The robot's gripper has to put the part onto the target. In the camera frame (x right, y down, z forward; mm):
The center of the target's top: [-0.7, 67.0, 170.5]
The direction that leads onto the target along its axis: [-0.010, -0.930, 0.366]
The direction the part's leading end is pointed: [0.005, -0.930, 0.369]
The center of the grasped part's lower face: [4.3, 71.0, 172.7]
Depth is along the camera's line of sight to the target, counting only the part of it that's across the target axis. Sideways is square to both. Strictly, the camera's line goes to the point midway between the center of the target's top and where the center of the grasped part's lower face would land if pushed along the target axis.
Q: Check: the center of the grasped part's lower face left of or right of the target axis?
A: Right

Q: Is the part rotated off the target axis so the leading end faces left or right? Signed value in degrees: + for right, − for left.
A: 1

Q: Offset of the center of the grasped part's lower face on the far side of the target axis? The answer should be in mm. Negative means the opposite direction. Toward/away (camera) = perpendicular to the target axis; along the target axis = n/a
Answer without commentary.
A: 3.6
